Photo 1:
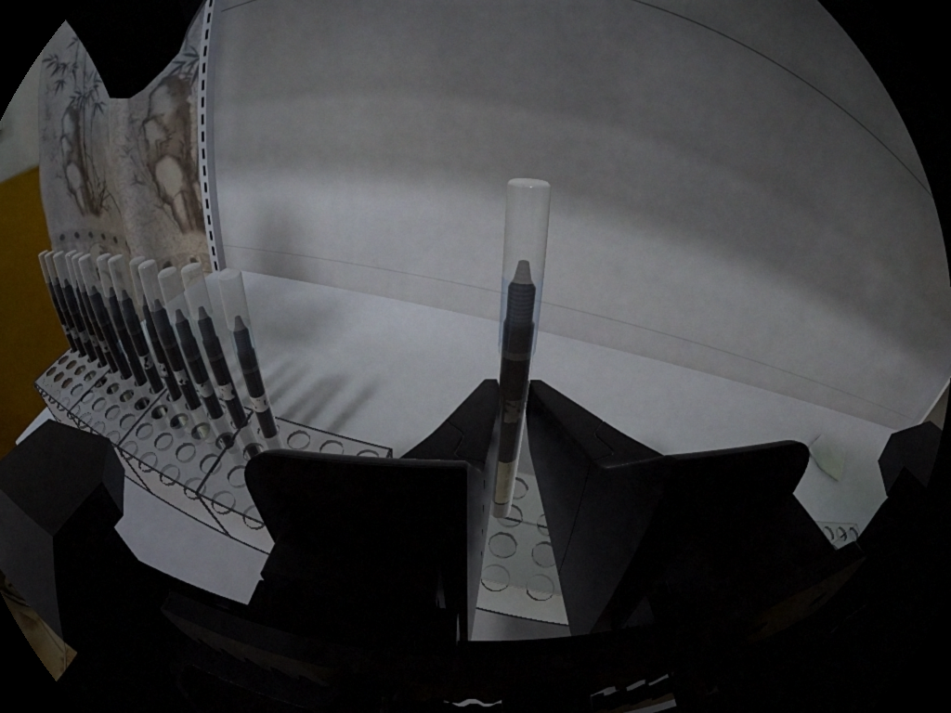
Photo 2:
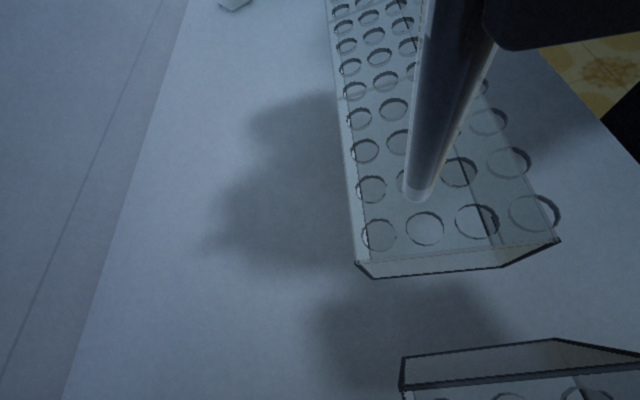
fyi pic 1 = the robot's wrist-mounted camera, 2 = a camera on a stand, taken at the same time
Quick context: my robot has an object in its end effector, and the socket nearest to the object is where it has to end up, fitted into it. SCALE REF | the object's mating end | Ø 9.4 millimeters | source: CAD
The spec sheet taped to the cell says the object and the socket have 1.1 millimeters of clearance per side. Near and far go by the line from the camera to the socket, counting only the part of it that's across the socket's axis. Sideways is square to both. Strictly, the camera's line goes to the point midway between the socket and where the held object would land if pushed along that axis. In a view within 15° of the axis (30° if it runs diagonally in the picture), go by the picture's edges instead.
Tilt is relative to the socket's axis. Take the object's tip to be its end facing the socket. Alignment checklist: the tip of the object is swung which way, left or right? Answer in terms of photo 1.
right

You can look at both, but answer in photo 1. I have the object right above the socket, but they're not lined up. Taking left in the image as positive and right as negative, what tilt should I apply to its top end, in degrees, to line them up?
-6°

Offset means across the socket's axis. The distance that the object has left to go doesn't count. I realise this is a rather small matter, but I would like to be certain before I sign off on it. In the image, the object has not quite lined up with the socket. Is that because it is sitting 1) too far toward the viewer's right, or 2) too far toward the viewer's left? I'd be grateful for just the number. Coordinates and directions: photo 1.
2
